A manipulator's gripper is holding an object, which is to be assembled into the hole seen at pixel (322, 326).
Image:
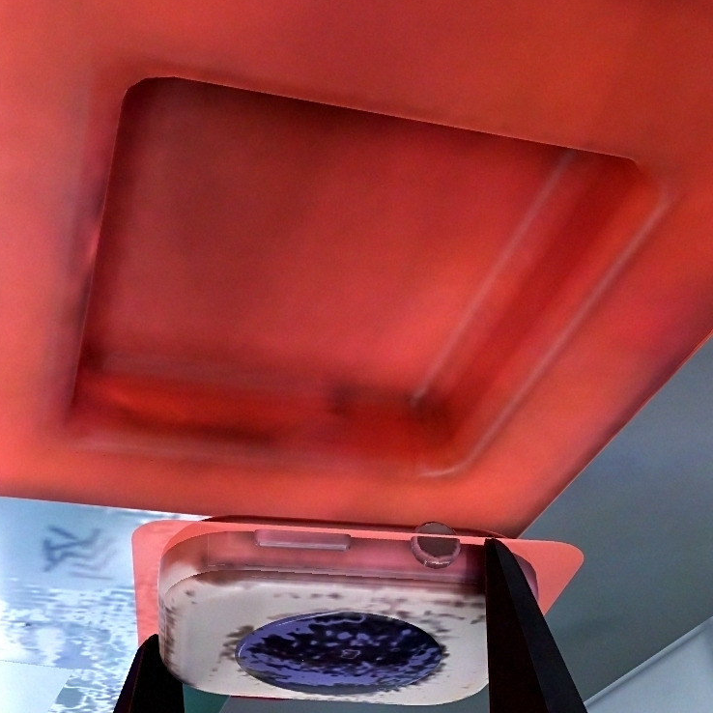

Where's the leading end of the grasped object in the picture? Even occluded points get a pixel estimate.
(335, 586)
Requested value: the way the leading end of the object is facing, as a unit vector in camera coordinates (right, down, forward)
[0.04, -0.84, 0.55]
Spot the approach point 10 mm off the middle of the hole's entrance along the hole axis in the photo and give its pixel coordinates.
(330, 392)
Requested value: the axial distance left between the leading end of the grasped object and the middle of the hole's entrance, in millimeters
20.4
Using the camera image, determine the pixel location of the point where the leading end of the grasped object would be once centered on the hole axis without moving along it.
(338, 468)
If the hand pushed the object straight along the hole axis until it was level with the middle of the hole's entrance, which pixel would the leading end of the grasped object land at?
(322, 458)
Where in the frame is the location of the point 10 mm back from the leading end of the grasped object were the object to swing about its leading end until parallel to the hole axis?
(342, 657)
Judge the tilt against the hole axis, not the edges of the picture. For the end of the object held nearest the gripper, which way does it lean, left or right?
left
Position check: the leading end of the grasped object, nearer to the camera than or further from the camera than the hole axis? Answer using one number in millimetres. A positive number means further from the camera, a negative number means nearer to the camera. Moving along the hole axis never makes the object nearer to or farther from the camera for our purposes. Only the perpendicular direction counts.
28.1
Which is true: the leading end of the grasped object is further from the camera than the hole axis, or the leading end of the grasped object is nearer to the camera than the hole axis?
further
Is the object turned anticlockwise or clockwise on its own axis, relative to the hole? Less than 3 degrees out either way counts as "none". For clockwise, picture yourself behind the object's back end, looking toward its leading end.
anticlockwise
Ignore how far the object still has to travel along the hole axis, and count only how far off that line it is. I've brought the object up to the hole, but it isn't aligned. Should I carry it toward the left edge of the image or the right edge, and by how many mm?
The right edge, 1.9 mm
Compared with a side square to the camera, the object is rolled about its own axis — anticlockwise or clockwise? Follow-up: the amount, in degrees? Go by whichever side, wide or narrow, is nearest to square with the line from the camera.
9 degrees clockwise
